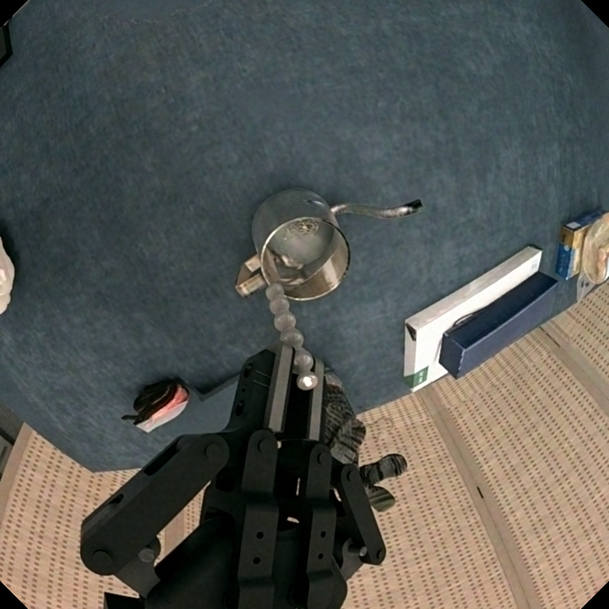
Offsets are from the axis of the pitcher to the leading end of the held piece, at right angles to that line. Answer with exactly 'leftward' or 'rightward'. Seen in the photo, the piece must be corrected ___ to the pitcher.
rightward
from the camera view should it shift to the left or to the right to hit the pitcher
to the right
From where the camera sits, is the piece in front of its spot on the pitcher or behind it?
behind
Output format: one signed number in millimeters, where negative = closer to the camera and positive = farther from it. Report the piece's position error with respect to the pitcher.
1.6
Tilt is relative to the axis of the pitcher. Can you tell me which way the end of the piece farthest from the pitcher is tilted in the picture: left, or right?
Right
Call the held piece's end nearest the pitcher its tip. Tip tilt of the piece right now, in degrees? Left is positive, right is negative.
+6°
